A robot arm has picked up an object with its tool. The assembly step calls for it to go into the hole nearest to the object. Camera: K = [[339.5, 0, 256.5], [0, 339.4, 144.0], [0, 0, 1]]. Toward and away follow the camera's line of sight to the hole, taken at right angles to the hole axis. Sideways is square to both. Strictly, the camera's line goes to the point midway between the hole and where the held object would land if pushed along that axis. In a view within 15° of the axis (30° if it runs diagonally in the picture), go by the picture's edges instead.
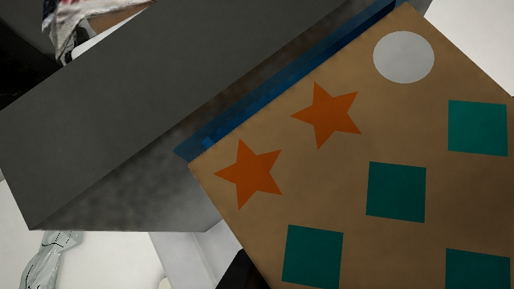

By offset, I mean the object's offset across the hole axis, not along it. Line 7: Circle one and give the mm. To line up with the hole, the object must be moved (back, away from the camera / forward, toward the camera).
Back, away from the camera, 12 mm

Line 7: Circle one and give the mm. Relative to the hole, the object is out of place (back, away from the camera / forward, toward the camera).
Forward, toward the camera, 12 mm

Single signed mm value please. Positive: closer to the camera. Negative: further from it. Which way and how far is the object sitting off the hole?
12

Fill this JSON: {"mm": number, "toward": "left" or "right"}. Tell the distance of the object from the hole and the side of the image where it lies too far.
{"mm": 2, "toward": "left"}
